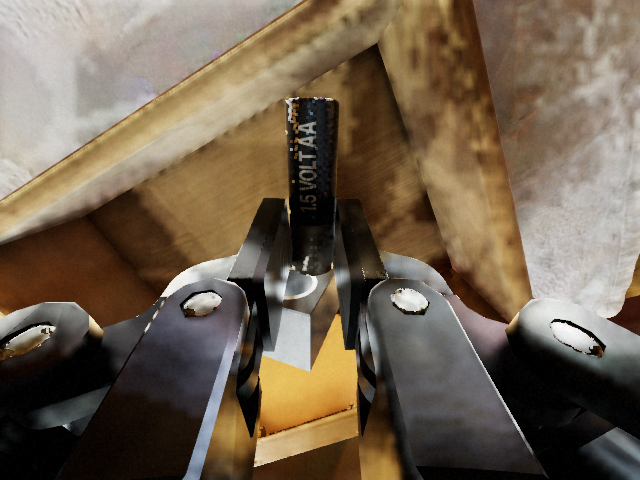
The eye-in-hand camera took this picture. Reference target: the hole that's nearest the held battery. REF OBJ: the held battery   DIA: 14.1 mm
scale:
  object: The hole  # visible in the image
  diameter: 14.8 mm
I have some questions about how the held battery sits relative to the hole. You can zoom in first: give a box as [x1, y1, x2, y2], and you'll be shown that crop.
[230, 70, 520, 360]
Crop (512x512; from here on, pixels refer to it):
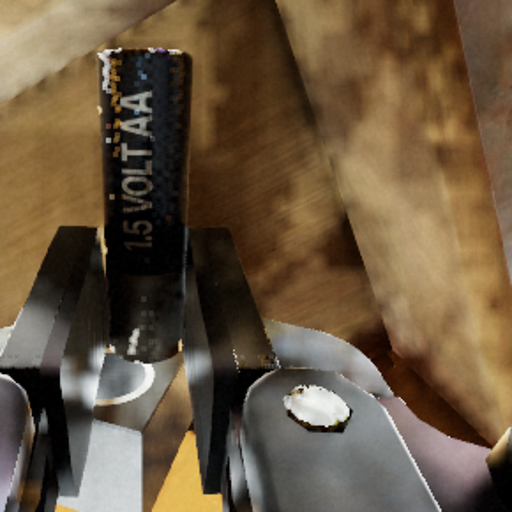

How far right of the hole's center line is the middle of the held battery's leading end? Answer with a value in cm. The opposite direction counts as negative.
0.8

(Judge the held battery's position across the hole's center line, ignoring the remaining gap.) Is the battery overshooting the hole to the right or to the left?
right

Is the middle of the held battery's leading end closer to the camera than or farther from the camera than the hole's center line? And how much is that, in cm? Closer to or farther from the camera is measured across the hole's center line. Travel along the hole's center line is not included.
0.4 cm farther

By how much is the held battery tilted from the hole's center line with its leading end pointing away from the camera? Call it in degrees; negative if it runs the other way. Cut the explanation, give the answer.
-1

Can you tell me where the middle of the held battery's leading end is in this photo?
(146, 350)

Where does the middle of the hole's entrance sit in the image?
(106, 374)

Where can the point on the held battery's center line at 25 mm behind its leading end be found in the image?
(145, 224)

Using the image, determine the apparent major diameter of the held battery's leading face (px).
70

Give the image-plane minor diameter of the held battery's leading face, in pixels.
37

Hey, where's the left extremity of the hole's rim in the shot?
(66, 375)

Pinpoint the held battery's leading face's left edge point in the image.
(110, 351)

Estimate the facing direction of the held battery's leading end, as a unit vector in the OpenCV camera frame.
[-0.01, 0.91, 0.42]

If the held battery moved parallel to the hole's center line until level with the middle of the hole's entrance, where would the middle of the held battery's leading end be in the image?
(146, 361)
